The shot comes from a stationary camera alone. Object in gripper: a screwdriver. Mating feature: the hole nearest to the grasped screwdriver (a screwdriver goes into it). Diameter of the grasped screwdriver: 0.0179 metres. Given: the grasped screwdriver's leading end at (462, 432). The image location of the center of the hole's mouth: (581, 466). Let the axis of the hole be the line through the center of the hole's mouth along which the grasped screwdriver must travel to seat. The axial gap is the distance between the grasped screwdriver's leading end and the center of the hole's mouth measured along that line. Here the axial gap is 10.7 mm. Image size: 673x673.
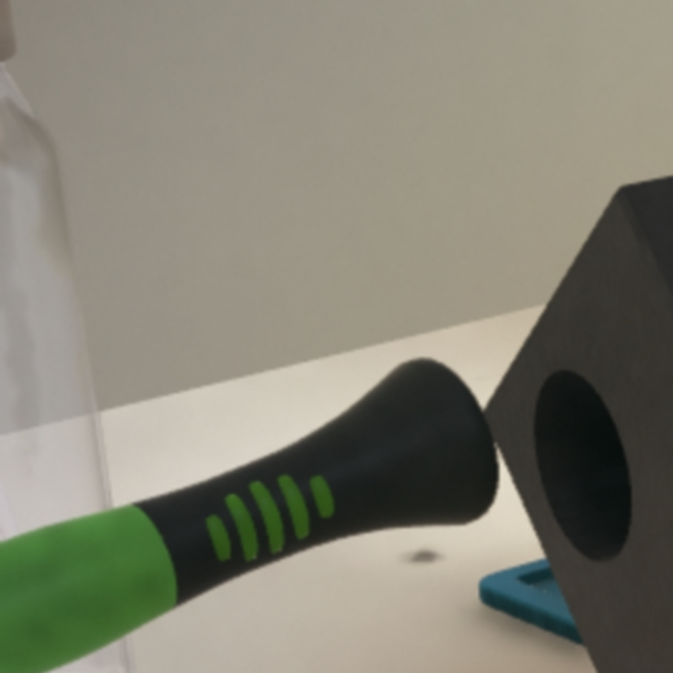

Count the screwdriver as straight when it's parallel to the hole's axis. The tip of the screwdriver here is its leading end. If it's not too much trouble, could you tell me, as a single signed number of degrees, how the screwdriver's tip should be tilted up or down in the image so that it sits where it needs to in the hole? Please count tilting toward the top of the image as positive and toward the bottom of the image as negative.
-8°
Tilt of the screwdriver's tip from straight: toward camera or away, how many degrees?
Away, 2°
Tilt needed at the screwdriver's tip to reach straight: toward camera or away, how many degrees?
Toward, 2°
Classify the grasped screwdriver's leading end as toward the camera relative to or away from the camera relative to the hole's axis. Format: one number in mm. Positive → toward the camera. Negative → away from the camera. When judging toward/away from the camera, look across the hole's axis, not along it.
-3.7
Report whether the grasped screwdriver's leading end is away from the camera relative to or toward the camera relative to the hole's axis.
Away
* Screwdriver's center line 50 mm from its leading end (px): (29, 604)
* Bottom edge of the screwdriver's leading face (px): (491, 510)
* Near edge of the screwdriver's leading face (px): (499, 422)
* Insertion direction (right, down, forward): [0.84, -0.22, 0.50]
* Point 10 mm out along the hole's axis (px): (497, 487)
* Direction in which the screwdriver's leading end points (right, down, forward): [0.78, -0.34, 0.53]
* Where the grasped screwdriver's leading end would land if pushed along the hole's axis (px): (552, 411)
